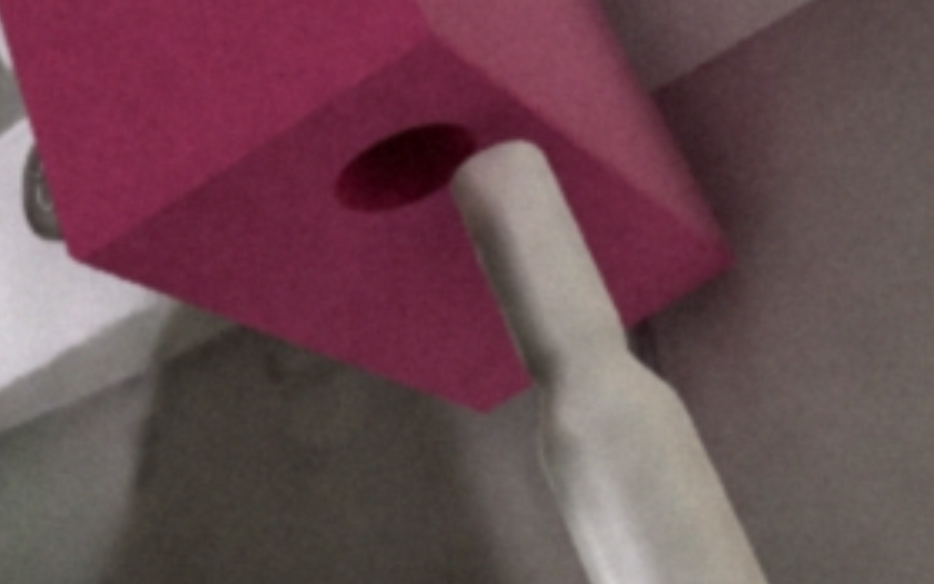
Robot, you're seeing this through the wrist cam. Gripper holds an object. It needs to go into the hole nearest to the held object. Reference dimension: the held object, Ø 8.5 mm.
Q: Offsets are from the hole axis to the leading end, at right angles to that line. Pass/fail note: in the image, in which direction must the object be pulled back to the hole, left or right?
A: Left
